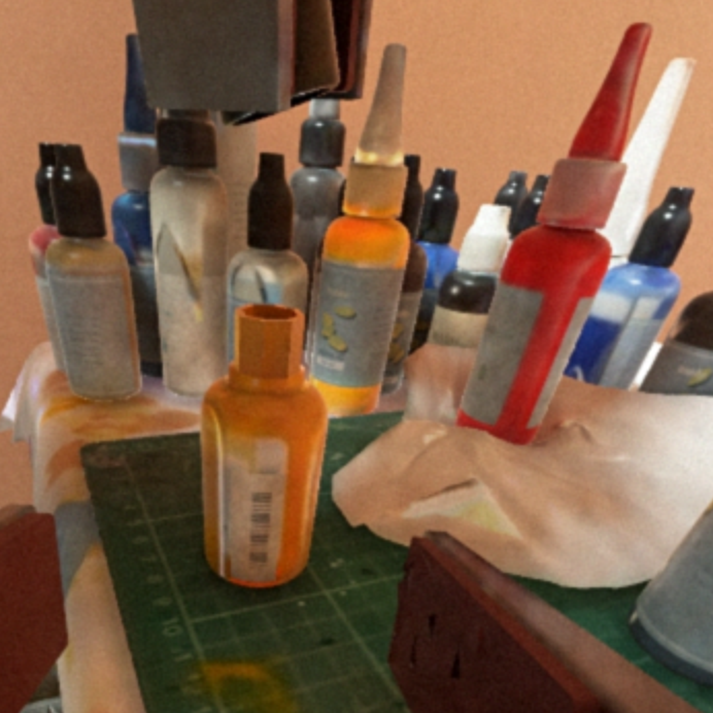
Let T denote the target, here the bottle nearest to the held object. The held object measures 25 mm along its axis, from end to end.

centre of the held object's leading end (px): (280, 107)
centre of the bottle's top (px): (269, 312)
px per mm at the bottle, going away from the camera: 1.2
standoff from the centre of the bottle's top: 30.2 mm
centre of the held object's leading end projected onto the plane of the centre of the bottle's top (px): (269, 320)
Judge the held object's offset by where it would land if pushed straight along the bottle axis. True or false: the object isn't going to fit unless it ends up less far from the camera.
False
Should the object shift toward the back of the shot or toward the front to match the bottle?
Toward the back
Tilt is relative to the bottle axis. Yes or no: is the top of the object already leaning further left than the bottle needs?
yes
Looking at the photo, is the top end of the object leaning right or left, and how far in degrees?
Left, 18°
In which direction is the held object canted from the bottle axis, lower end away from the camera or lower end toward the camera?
toward
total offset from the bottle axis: 6.2 mm
